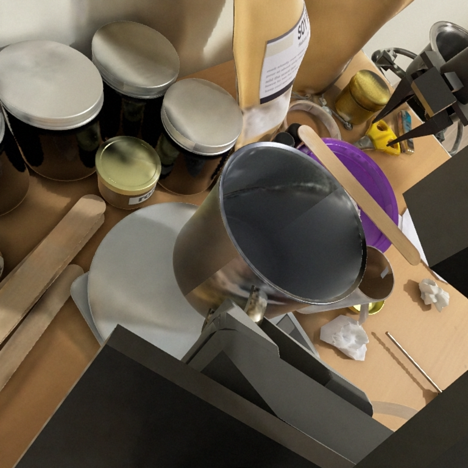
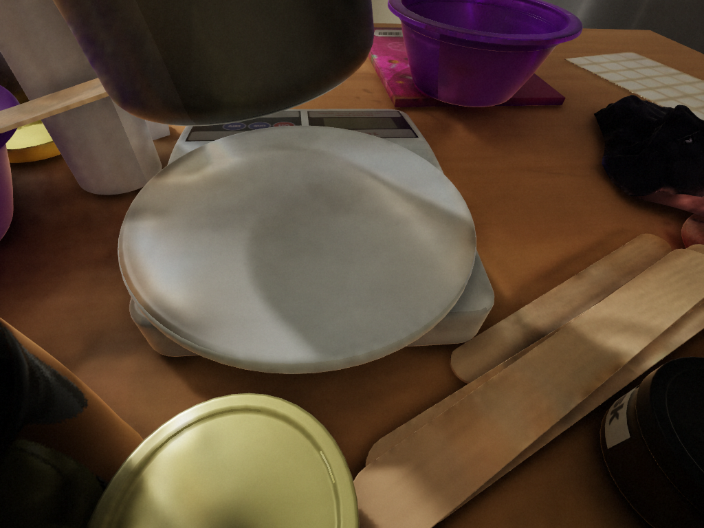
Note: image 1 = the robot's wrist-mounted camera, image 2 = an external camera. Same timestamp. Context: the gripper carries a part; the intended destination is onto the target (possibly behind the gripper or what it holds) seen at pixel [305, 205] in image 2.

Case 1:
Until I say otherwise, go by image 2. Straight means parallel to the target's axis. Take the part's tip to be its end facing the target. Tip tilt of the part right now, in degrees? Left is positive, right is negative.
-10°
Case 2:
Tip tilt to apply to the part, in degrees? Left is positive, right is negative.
+10°
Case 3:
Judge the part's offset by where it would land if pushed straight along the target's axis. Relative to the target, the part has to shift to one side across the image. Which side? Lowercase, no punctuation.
right
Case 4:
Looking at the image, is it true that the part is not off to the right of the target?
Yes
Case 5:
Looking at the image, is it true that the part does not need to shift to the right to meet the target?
No
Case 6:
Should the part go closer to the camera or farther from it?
Closer
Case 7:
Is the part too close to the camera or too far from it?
Too far
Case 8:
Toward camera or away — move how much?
14 mm toward the camera.
